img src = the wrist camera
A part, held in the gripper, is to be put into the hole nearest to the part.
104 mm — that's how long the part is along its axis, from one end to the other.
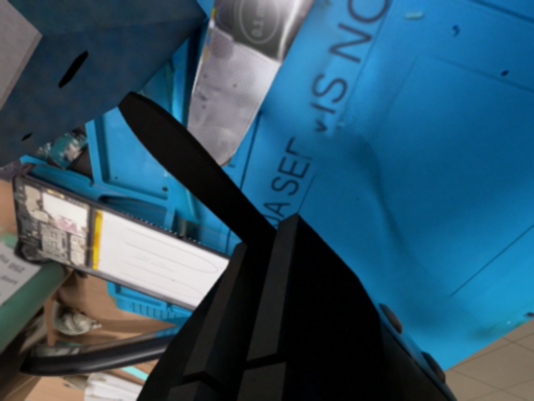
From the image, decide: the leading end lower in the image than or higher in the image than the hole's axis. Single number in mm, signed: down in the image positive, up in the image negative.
-3.5
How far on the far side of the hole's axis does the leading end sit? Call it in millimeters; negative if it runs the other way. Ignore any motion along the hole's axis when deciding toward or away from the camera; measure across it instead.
-8.7
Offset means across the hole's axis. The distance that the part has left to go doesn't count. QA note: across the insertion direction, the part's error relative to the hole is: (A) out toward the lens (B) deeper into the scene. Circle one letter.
A
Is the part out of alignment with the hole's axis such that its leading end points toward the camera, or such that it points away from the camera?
away
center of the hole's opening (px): (72, 70)
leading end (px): (125, 98)
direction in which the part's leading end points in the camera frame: [-0.63, -0.70, -0.33]
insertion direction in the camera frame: [-0.62, -0.68, -0.39]
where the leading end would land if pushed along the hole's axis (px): (74, 47)
